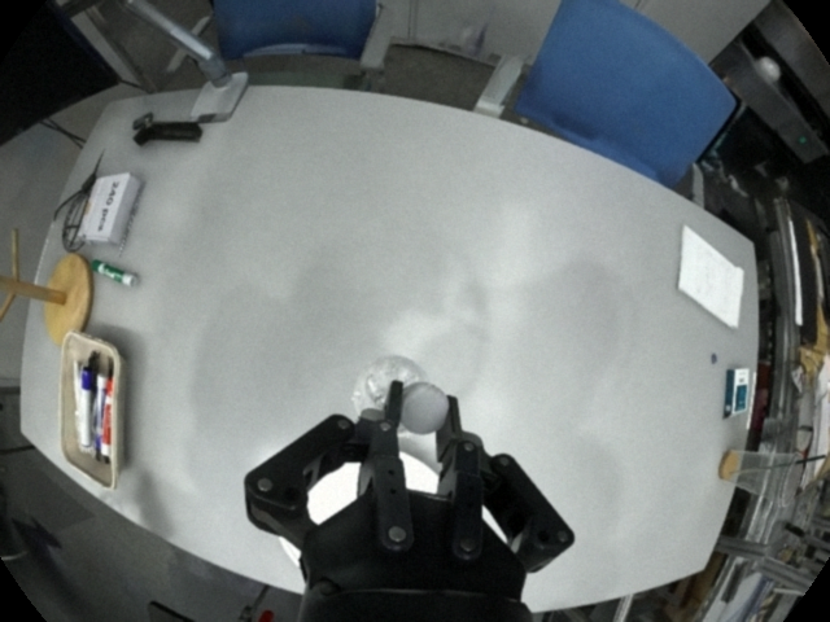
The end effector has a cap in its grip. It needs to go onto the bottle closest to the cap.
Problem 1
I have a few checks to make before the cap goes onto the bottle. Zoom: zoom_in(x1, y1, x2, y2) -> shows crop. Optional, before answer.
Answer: zoom_in(360, 320, 500, 460)
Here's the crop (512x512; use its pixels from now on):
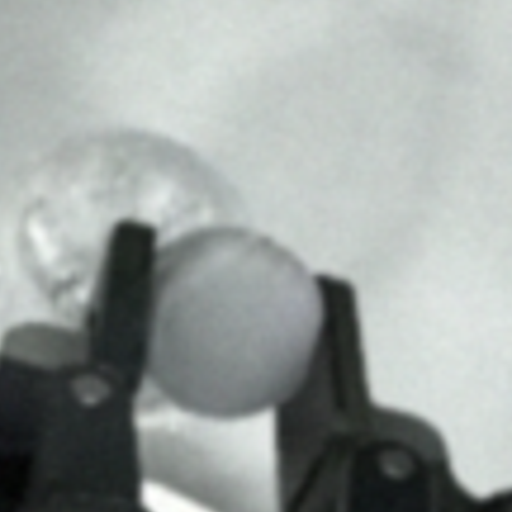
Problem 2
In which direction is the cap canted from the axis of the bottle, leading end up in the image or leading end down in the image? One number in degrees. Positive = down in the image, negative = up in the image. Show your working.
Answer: Leading end at (218, 315)
10 mm back along its center line: (228, 325)
If it were straight, that would be at (224, 325)
The difference has a component of 0.5 px down in the image
At about 6.43 px/mm, that's 0.5 / 6.43 = 0.1 mm
Its back end leans asin(0.1 / 10) = 1° that way, so its leading end points up in the image
=> -1
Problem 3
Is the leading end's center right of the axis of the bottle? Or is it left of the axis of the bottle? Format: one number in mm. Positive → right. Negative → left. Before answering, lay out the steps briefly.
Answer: Leading end at (218, 315), bottle at (124, 321)
Gap along the axis ≈ 7.4 mm
Pushed straight on, it lands at (214, 308)
Its miss has a component of 90.2 px right
Scale that way ≈ 6.05 px/mm
Offset = 90.2 / 6.05 = 14.9 mm
=> 14.9
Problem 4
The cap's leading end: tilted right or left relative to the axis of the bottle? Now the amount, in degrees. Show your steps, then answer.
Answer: Leading end at (218, 315)
10 mm back along its center line: (228, 325)
If it were straight, that would be at (224, 325)
The difference has a component of 4.2 px right
At about 6.58 px/mm, that's 4.2 / 6.58 = 0.6 mm
Its back end leans asin(0.6 / 10) = 3° that way, so its leading end points left
=> left, 3°
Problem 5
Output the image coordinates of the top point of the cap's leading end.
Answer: (218, 224)
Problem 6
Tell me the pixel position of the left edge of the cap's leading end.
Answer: (125, 316)
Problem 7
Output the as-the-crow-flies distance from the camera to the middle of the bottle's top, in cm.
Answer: 20.3 cm
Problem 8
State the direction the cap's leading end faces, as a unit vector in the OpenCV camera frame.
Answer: [-0.13, 0.12, 0.98]
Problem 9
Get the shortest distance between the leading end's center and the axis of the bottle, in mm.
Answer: 15.0 mm
